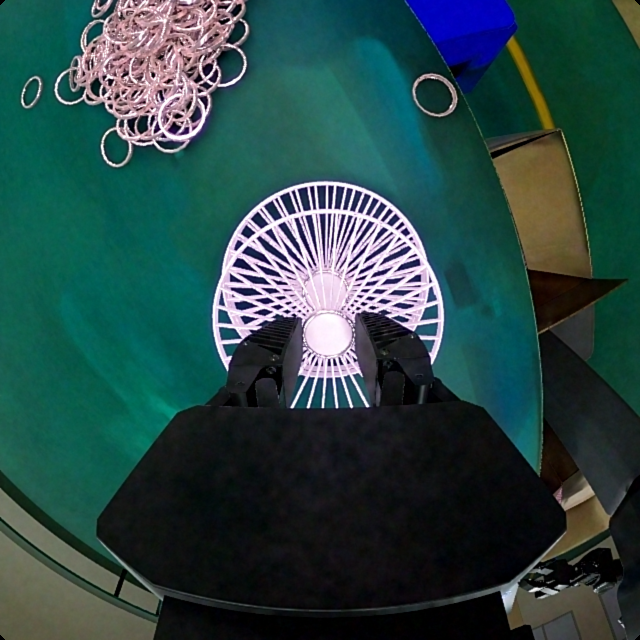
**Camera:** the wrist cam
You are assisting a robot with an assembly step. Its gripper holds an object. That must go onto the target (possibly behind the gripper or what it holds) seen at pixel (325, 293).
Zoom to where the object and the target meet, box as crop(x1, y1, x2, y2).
crop(150, 170, 430, 450)
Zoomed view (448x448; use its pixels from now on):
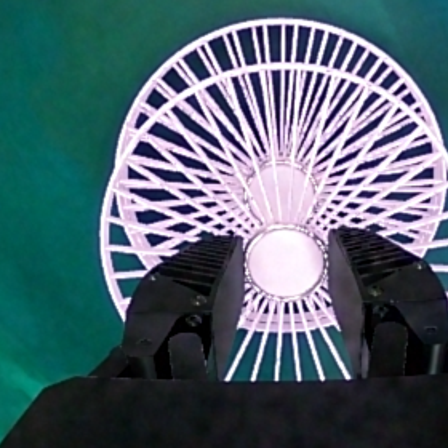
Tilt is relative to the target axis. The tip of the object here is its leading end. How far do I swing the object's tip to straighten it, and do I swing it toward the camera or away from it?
4.9°, toward the camera
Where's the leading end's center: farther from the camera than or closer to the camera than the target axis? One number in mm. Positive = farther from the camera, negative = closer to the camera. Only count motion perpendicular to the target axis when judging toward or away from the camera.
15.2
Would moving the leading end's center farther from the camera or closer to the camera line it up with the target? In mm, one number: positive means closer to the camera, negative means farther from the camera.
15.2
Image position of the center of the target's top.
(280, 197)
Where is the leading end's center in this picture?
(285, 252)
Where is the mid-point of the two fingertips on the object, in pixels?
(285, 258)
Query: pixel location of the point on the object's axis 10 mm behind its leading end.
(285, 262)
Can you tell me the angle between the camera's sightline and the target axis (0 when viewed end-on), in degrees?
20.7
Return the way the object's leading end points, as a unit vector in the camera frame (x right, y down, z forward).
[0.02, -0.35, 0.94]
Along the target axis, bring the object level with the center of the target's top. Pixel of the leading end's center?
(284, 231)
